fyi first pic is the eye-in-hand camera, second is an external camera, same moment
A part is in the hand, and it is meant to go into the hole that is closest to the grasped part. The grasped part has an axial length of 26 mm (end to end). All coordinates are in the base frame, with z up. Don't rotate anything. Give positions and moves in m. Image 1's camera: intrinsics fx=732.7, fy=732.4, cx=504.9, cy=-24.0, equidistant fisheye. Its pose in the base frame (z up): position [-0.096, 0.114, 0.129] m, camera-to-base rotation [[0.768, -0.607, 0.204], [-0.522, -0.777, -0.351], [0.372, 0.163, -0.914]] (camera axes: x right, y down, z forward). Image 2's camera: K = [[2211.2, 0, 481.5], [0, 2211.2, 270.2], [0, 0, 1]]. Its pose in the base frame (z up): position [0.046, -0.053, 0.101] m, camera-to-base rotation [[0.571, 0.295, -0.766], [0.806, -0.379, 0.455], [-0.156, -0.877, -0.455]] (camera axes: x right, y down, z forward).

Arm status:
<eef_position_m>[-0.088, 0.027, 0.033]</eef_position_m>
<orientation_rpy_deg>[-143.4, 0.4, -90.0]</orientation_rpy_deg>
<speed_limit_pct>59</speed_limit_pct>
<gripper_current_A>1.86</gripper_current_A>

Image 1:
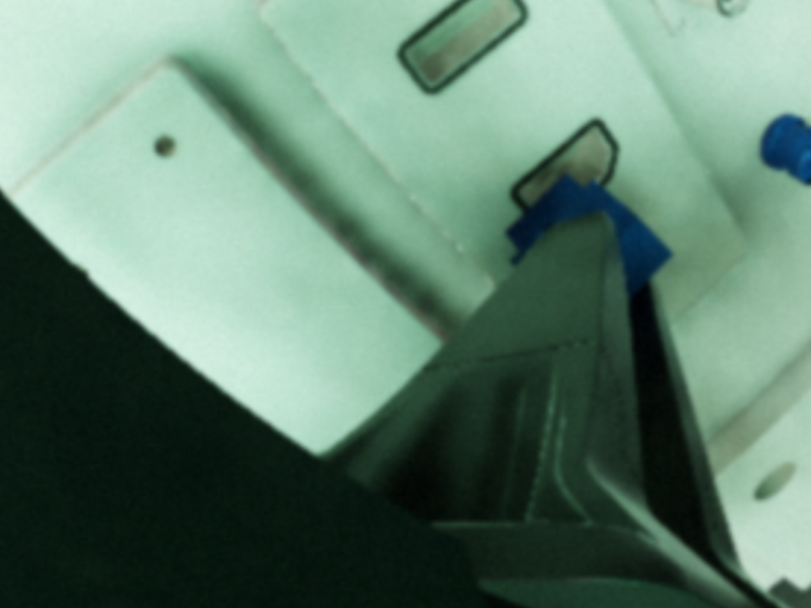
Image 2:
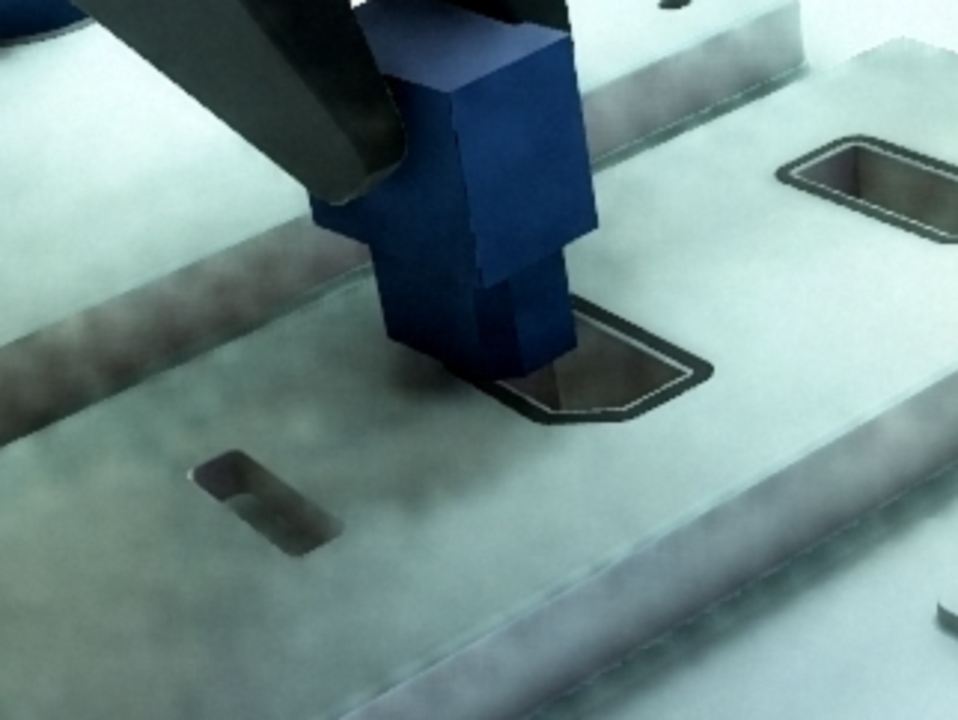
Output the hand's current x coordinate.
-0.088 m
